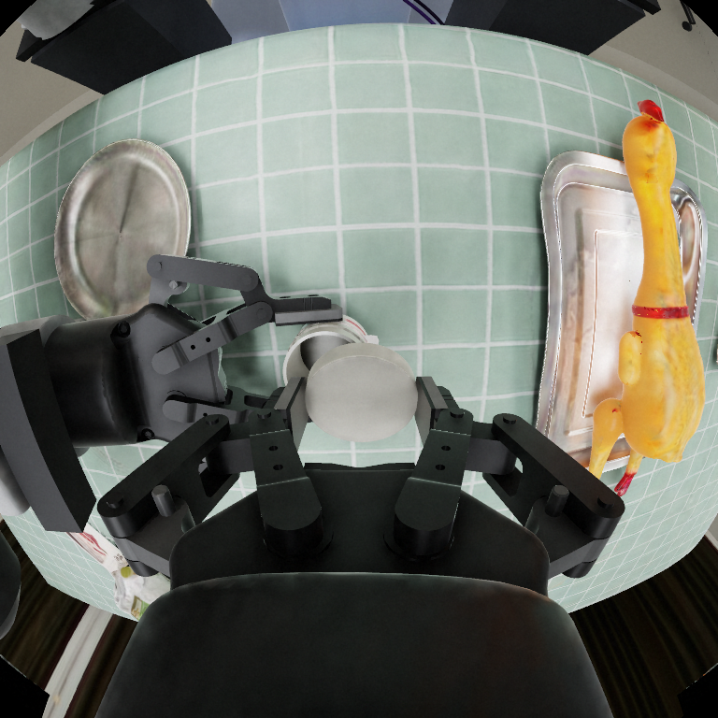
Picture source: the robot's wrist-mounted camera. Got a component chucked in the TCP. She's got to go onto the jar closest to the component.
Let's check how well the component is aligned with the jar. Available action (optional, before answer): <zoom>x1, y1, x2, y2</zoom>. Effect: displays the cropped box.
<zoom>220, 270, 510, 560</zoom>
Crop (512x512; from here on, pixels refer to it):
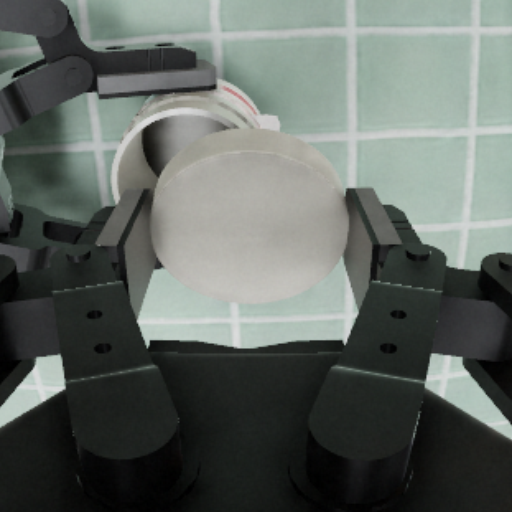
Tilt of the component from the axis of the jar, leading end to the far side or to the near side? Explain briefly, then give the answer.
Leading end at (249, 209)
10 mm back along its center line: (249, 233)
If it were straight, that would be at (249, 225)
The difference has a component of 9.1 px to the far side
At about 3.46 px/mm, that's 9.1 / 3.46 = 2.6 mm
Its back end leans asin(2.6 / 10) = 15° that way, so its leading end points to the near side
Answer: Near side
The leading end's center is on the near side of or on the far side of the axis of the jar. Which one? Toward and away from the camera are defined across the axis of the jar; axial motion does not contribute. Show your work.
Leading end at (249, 209), jar at (187, 184)
Gap along the axis ≈ 9.8 mm
Pushed straight on, it lands at (249, 196)
Its miss has a component of 3.5 px to the far side
Scale that way ≈ 3.19 px/mm
Offset = 3.5 / 3.19 = 1.1 mm
Answer: Far side
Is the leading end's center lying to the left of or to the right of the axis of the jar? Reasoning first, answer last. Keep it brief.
Leading end at (249, 209), jar at (187, 184)
Gap along the axis ≈ 9.8 mm
Pushed straight on, it lands at (249, 196)
Its miss has a component of 62.6 px right
Scale that way ≈ 3.43 px/mm
Offset = 62.6 / 3.43 = 18.3 mm
Answer: Right
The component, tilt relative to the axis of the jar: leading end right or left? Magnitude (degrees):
Left, 2 deg
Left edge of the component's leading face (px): (154, 198)
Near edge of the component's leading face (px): (264, 127)
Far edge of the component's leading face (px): (236, 276)
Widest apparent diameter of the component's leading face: 190 px
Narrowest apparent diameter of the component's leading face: 150 px
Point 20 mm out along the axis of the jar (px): (180, 212)
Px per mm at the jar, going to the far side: 3.2
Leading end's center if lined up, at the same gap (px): (184, 197)
